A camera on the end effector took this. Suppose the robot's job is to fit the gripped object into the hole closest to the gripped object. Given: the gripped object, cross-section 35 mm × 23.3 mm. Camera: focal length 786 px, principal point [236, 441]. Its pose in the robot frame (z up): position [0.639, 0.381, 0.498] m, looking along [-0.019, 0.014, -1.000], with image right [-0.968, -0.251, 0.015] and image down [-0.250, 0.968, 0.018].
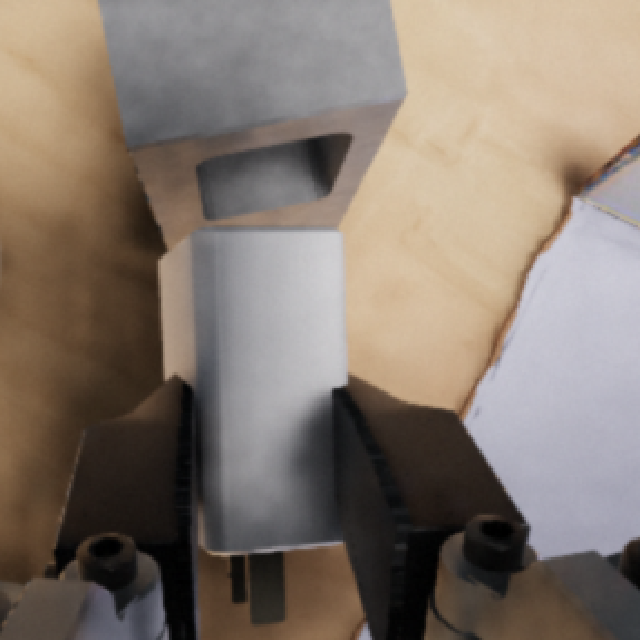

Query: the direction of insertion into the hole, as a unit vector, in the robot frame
[0.43, -0.90, 0.00]

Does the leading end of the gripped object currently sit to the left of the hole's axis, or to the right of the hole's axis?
Left

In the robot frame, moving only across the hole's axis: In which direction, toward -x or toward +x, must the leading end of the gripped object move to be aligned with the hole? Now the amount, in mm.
7.0 mm -x

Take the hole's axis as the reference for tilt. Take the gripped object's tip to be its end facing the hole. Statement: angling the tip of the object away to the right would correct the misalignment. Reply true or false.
false

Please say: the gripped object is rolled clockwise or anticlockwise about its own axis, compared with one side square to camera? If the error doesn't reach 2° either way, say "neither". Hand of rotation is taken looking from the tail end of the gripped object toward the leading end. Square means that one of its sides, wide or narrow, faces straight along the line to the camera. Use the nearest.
Clockwise

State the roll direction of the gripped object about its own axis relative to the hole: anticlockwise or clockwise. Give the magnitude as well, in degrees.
14° clockwise

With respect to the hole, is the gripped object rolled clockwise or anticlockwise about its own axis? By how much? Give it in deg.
14° clockwise

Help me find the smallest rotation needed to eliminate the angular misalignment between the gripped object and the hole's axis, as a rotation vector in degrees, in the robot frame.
[5, 2, 9]

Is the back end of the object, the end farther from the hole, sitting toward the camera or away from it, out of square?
Away from it

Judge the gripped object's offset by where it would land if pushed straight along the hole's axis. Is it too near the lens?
Yes

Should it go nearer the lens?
No

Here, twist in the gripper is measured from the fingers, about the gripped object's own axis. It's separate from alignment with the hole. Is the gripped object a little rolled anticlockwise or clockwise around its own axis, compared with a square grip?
Clockwise
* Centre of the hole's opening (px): [270, 182]
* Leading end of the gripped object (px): [242, 242]
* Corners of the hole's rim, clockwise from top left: [194, 160], [357, 128], [328, 198], [204, 222]
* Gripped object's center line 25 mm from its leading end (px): [248, 396]
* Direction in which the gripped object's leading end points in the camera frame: [-0.04, -0.99, -0.11]
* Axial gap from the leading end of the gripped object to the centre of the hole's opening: 12.4 mm
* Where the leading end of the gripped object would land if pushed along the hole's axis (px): [228, 167]
